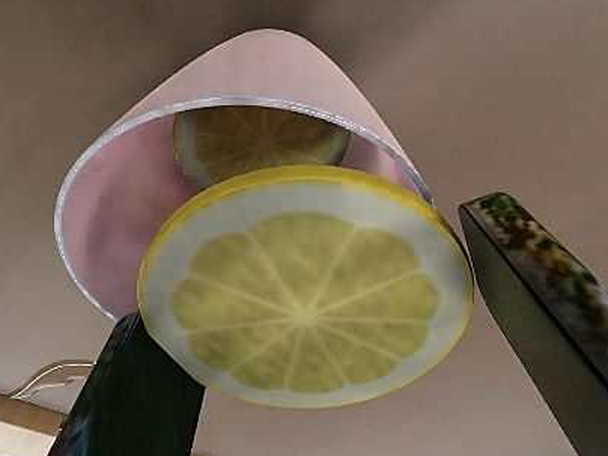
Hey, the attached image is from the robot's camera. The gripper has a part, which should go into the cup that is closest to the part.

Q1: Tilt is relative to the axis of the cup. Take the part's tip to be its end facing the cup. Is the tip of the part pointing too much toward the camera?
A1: No

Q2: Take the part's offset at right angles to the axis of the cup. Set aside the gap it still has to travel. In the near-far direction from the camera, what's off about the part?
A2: It's too near the camera.

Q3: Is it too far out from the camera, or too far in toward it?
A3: Too far in toward the camera, 1.0 mm.

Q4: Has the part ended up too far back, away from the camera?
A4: No

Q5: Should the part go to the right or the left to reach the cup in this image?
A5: The left

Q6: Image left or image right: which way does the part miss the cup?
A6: Image right

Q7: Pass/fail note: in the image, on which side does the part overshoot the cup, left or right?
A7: Right
